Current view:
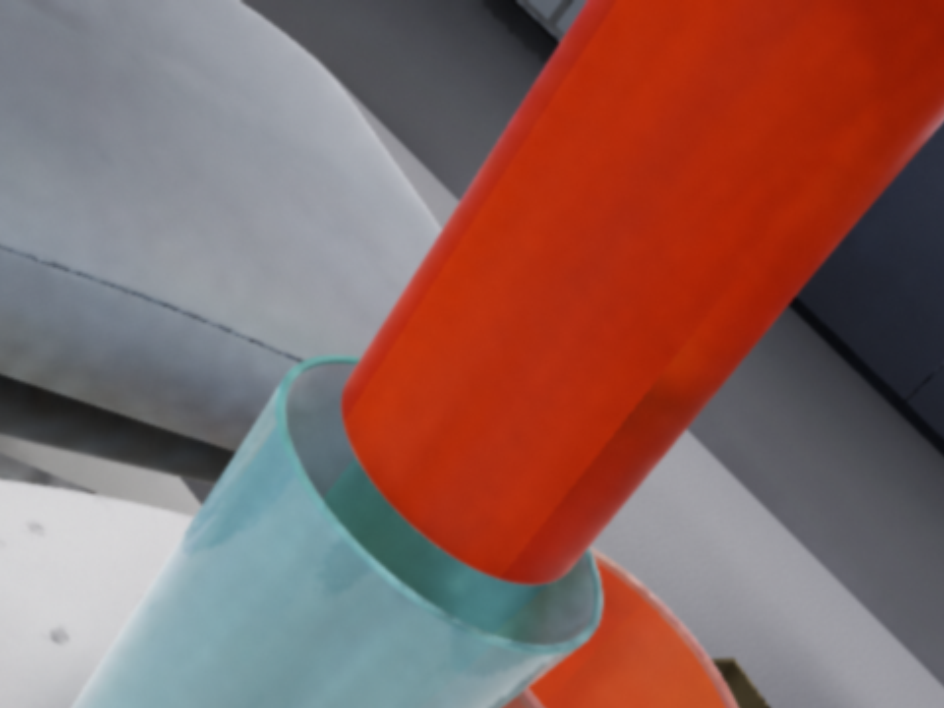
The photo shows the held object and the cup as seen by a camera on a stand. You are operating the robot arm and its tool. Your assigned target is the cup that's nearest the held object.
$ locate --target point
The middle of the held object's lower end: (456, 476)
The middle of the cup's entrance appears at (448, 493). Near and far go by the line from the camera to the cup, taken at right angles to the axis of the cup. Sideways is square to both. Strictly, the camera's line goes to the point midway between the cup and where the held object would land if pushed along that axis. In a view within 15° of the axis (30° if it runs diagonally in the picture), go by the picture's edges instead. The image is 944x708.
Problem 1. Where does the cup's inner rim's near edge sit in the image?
(382, 569)
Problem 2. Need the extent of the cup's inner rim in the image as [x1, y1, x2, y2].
[285, 361, 596, 644]
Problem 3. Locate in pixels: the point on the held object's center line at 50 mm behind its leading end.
(756, 137)
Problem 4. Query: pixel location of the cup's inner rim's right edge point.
(595, 622)
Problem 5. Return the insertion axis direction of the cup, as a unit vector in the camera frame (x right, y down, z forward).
[-0.58, 0.68, 0.44]
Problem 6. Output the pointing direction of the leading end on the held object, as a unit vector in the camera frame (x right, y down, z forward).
[-0.58, 0.67, 0.46]
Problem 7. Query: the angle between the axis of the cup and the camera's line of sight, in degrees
63 degrees
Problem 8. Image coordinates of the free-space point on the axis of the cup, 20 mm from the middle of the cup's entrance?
(554, 373)
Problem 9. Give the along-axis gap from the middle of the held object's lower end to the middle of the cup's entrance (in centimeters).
0.3 cm
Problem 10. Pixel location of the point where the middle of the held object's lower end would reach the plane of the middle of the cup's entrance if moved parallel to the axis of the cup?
(440, 494)
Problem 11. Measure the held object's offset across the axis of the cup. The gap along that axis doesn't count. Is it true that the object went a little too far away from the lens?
No
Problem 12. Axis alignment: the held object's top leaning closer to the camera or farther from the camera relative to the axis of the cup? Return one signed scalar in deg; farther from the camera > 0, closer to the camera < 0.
-1
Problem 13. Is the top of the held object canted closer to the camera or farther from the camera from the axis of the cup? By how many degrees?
closer, 1 degree
